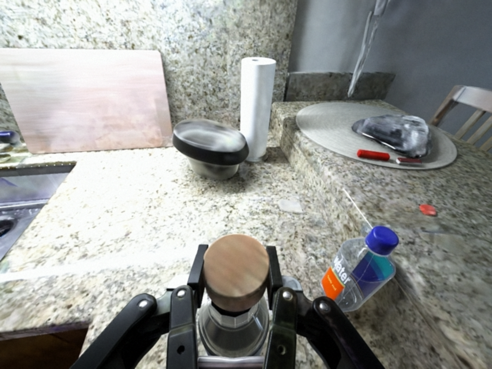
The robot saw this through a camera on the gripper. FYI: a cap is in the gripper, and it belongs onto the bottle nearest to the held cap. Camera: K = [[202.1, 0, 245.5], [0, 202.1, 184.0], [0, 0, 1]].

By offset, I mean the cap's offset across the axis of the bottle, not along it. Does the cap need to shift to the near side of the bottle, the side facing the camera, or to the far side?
near
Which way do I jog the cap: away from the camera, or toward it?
toward
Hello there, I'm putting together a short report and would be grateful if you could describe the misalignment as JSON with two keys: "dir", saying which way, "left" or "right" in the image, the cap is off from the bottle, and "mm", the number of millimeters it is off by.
{"dir": "right", "mm": 2.2}
